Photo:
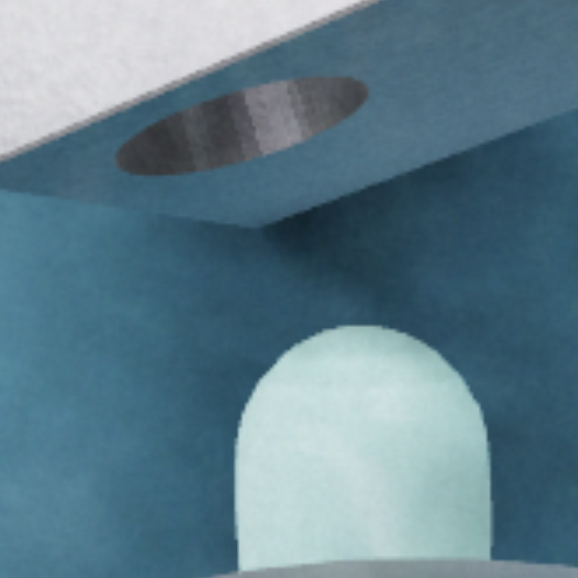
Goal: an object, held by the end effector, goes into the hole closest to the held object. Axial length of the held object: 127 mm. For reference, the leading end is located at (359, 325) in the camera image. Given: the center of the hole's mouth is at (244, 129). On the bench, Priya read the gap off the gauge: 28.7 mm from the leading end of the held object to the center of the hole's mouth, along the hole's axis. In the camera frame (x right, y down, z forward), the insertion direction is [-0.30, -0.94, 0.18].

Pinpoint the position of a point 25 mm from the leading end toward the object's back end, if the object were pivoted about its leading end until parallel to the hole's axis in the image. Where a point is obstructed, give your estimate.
(419, 518)
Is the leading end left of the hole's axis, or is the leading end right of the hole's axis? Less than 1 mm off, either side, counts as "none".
Right
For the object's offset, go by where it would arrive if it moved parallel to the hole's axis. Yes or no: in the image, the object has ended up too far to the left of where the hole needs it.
No
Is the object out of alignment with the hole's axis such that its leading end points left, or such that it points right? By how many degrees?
Right, 16°
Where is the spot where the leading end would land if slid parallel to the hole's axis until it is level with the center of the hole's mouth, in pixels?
(294, 118)
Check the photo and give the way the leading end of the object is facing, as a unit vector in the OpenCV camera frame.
[-0.02, -1.00, 0.08]
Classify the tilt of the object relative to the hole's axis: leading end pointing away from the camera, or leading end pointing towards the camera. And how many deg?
Towards, 7°
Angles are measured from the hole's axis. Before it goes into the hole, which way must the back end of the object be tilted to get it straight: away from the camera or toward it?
The back end must be tilted 7° toward the camera.
